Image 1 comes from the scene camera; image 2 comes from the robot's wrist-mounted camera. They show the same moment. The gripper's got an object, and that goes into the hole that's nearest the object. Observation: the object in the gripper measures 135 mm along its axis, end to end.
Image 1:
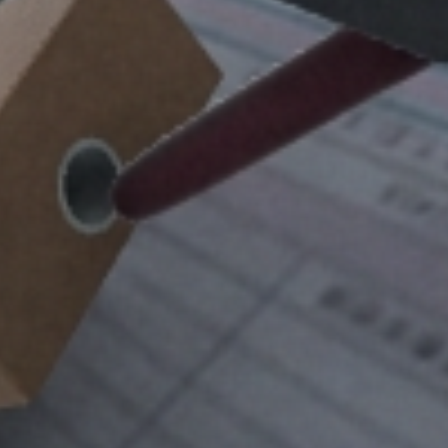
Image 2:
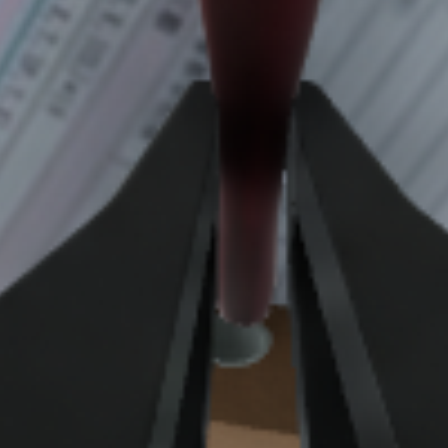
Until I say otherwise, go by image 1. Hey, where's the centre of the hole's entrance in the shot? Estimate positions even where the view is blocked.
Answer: [91, 185]
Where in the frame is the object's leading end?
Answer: [124, 200]
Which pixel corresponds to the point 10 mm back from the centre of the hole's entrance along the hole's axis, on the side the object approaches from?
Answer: [154, 164]
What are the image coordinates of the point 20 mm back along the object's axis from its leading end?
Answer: [237, 133]
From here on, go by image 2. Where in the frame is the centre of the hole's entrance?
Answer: [230, 339]
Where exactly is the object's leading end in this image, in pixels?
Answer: [243, 314]
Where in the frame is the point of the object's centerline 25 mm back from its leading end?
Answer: [246, 247]
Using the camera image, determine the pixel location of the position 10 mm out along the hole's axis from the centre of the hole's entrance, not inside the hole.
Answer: [231, 305]
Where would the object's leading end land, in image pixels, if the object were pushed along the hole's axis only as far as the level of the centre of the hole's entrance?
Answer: [243, 328]
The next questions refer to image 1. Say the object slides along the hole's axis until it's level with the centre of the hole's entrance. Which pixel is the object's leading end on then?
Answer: [98, 208]
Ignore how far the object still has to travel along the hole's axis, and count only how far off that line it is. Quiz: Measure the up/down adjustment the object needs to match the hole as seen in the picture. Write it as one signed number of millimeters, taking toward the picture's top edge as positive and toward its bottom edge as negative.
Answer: +2.9 mm
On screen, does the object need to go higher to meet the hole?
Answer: Yes
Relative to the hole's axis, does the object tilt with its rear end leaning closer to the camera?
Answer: Yes
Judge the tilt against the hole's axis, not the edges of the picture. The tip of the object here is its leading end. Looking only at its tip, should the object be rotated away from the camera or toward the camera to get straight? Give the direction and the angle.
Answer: Toward the camera, 8°
